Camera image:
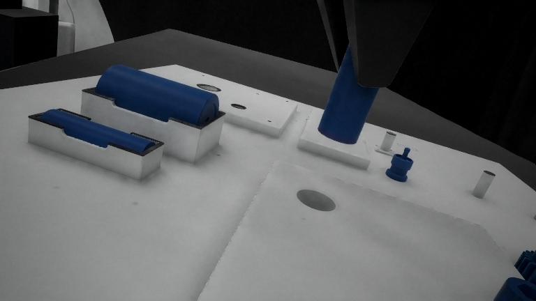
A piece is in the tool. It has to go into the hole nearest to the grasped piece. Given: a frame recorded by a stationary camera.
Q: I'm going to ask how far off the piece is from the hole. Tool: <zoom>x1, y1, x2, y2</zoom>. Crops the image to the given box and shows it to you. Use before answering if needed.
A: <zoom>240, 60, 440, 260</zoom>
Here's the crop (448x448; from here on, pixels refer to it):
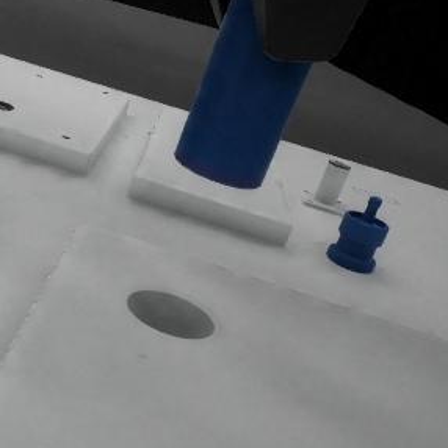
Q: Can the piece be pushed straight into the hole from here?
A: No. Move the piece 1 mm right and 1 mm towards the camera. Then push it straight in.
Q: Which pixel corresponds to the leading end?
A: [216, 171]
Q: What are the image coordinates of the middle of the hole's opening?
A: [170, 313]
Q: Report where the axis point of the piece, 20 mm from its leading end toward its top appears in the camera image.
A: [259, 62]
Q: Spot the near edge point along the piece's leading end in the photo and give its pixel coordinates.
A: [212, 181]
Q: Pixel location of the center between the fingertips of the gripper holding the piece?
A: [263, 45]
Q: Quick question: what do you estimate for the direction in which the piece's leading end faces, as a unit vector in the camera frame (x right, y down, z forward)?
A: [-0.30, 0.90, 0.33]
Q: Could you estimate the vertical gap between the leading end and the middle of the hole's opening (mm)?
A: 28 mm
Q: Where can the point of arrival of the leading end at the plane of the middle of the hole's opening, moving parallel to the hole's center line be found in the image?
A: [167, 308]
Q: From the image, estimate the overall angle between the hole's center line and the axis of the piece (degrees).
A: 2°
